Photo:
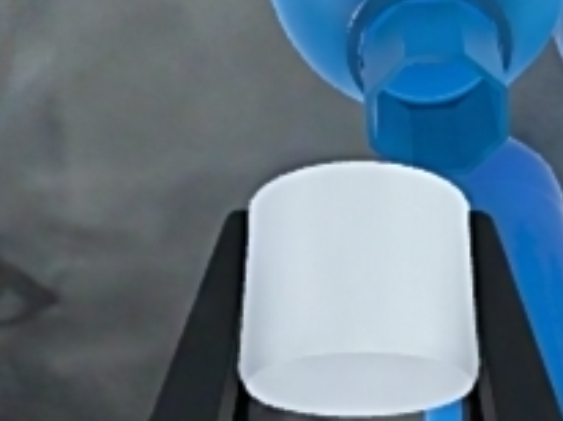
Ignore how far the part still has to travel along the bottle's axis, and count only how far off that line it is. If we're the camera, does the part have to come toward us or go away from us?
away from us
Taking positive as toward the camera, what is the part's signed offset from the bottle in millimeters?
+1 mm
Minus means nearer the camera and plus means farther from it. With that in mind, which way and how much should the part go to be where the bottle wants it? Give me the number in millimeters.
+1 mm
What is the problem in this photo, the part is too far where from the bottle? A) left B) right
A
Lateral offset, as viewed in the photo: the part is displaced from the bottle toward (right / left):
Left
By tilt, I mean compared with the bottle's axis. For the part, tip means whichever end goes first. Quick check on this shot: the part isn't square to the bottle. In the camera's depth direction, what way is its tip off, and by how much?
Toward the camera, 26°
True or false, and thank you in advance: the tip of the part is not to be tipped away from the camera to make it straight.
False
